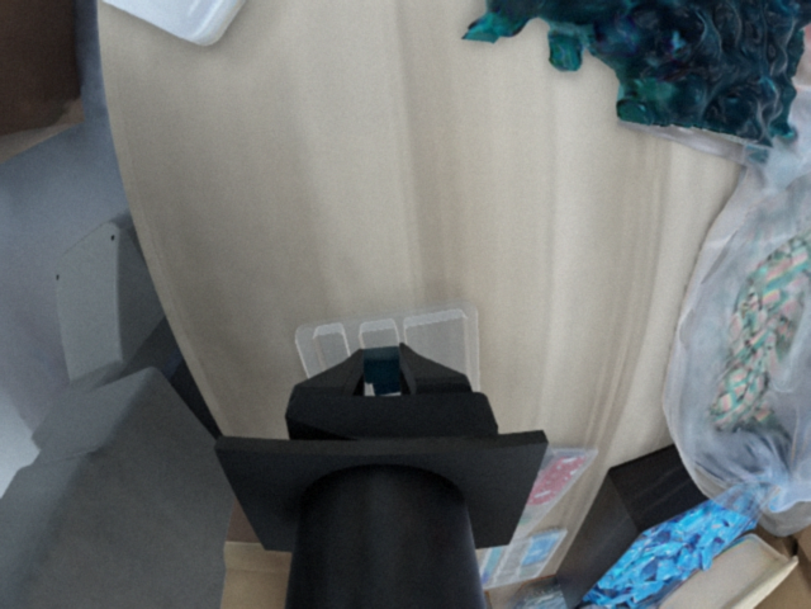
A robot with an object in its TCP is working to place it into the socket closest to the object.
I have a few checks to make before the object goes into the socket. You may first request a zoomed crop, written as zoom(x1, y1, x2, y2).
zoom(330, 280, 460, 410)
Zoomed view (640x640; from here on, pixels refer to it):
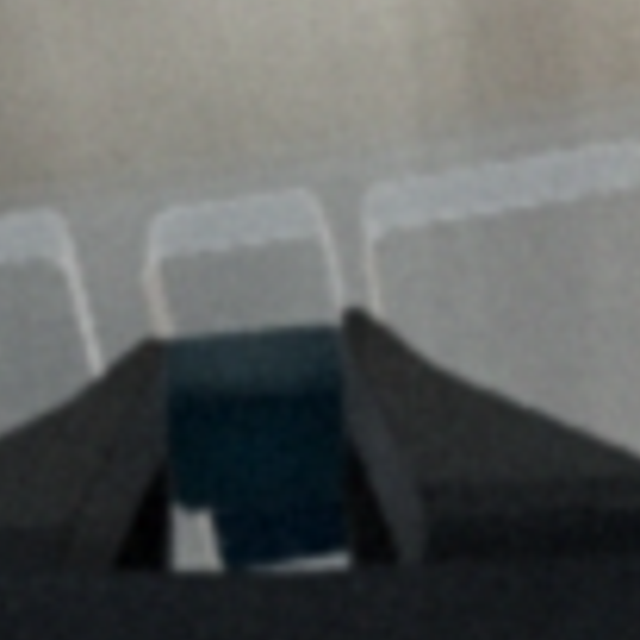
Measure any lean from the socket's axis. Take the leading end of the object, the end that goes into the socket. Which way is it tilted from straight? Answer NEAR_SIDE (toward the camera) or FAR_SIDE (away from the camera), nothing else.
NEAR_SIDE
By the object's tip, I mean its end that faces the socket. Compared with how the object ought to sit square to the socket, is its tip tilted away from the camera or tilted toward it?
Toward it
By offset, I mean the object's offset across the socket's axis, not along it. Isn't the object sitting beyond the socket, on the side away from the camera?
Yes
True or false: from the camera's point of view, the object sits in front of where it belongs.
False
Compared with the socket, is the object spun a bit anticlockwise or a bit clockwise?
clockwise
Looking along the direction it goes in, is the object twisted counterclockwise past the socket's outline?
No.
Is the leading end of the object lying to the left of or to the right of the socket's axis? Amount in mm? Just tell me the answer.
0 mm
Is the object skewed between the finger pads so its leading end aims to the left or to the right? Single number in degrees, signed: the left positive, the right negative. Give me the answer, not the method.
4
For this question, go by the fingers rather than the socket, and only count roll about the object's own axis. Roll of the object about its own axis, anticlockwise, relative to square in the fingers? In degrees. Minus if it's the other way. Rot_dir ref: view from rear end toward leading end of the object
2
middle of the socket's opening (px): (251, 331)
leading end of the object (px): (253, 388)
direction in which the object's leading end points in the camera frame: [-0.12, -0.59, 0.80]
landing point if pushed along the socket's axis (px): (250, 348)
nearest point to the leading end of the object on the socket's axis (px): (255, 370)
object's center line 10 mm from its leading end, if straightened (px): (258, 442)
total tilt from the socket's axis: 9°
